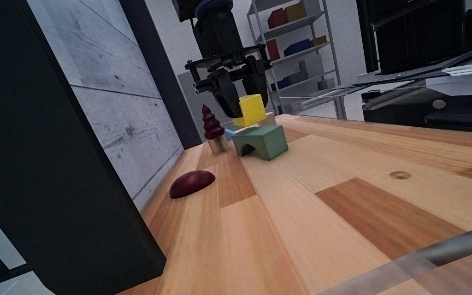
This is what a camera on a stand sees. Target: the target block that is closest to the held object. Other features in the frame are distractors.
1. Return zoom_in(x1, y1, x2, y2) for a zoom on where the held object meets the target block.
zoom_in(200, 60, 310, 170)
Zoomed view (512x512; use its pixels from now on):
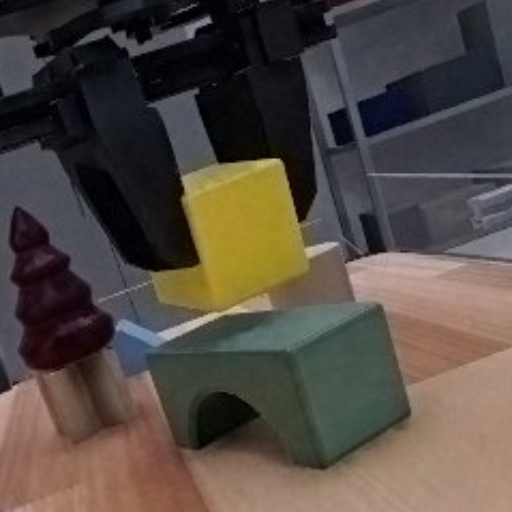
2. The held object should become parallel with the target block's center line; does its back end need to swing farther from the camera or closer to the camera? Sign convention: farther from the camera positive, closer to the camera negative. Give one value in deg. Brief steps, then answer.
If it were straight, the held object would be seen about 82° from end-on
It's seen about 75° from end-on
Its back end leans 82 - 75 = 7° closer to the camera, so its bottom points farther from the camera
So: 7
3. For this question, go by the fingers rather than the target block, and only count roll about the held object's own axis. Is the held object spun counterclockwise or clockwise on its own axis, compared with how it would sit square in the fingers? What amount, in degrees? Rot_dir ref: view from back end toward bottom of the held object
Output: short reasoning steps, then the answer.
Across its bottom, its midline runs from (186, 309) to (277, 268)
Square in the fingers, that would run from (187, 309) to (275, 268)
So it's rolled about 2° clockwise
So: 2 degrees clockwise
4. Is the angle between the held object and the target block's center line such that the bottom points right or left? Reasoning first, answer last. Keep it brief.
Bottom at (232, 288)
20 mm back along its center line: (212, 212)
If it were straight, that would be at (208, 213)
The difference has a component of 4.2 px right
At about 4.02 px/mm, that's 4.2 / 4.02 = 1.0 mm
Its back end leans asin(1.0 / 20) = 3° that way, so its bottom points left
So: Left
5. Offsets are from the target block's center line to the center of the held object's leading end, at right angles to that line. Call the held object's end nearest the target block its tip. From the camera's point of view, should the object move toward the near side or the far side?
Toward the near side.
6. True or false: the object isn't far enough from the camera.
False
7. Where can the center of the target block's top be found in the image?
(250, 327)
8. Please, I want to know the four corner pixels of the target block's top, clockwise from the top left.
(140, 352), (224, 313), (383, 297), (286, 348)
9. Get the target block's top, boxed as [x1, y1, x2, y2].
[140, 297, 383, 352]
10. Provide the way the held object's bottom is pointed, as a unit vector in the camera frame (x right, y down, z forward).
[0.28, 0.89, 0.37]
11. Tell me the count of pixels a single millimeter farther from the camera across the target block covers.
0.8
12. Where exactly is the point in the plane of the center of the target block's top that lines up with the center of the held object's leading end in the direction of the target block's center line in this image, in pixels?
(243, 320)
